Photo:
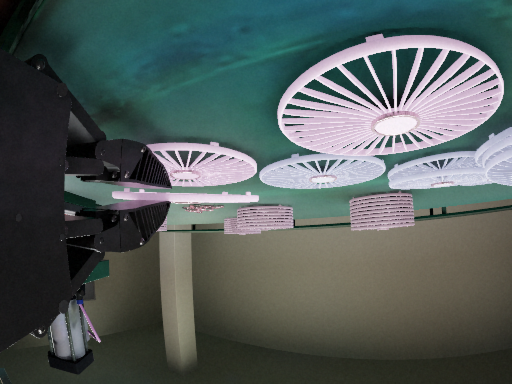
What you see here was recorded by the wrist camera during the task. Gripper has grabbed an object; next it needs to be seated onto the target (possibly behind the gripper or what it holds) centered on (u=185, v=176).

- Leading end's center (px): (185, 190)
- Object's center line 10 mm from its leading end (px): (185, 200)
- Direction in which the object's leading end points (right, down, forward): [0.03, -1.00, 0.01]
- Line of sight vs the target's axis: 77°
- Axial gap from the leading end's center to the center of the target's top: 14.3 mm
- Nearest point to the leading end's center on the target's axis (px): (184, 190)
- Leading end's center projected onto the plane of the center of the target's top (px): (186, 176)
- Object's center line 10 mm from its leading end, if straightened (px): (185, 200)

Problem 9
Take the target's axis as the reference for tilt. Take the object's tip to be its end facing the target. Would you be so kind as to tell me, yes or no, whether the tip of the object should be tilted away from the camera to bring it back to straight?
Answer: Yes

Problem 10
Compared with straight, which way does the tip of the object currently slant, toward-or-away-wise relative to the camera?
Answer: Toward the camera

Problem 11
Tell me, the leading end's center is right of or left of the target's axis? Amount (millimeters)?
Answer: 0.7 mm right

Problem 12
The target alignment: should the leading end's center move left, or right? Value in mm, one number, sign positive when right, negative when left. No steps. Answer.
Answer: -0.7

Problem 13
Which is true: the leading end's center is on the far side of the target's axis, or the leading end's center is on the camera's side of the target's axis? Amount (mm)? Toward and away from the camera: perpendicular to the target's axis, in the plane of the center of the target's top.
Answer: Can't tell exactly from this view: somewhere between 15.0 mm to the camera's side and 4.0 mm to the far side. I'd look again from closer, or from another side.
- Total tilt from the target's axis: 10°
